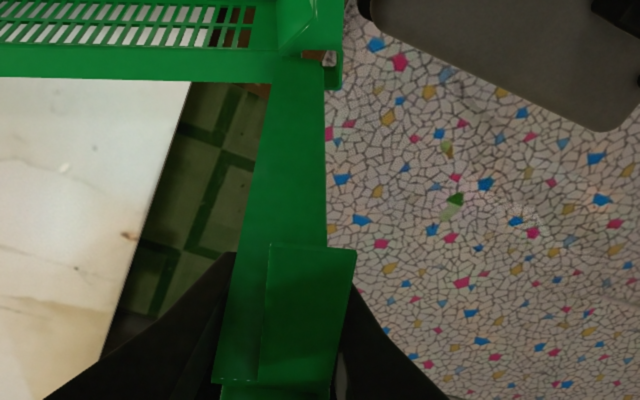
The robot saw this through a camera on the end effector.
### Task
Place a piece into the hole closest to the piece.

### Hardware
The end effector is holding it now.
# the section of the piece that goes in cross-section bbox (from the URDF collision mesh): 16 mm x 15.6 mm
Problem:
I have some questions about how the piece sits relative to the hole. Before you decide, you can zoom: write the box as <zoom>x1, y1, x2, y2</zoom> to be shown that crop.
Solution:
<zoom>240, 20, 370, 150</zoom>
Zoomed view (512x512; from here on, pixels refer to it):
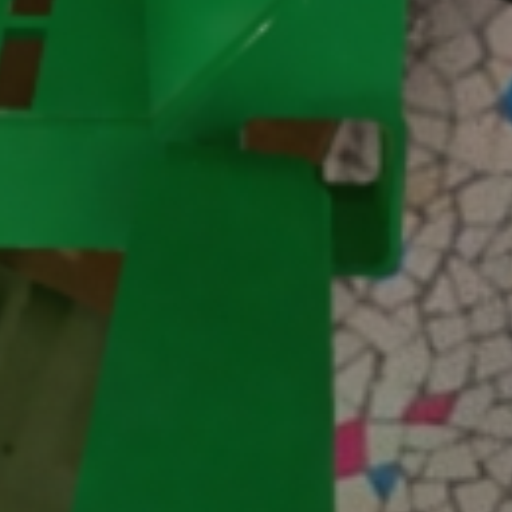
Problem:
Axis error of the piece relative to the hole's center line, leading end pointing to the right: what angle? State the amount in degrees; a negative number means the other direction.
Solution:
1
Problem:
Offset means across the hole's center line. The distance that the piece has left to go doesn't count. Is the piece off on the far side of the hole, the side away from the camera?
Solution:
Yes
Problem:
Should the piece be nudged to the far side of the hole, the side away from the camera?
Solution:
No
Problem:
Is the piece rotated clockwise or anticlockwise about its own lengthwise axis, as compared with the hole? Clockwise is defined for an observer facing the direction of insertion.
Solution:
clockwise
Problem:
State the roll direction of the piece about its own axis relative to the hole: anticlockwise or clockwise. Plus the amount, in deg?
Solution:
clockwise, 5°
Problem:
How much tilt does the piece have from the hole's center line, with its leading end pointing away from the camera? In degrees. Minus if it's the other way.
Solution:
1
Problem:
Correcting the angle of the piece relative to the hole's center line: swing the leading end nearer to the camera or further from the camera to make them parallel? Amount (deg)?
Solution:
nearer, 1°
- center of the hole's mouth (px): (315, 193)
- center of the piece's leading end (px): (233, 219)
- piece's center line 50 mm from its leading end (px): (215, 424)
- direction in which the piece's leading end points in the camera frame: [0.00, -0.55, 0.83]
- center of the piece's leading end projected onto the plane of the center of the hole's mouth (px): (234, 211)
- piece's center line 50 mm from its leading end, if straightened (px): (220, 429)
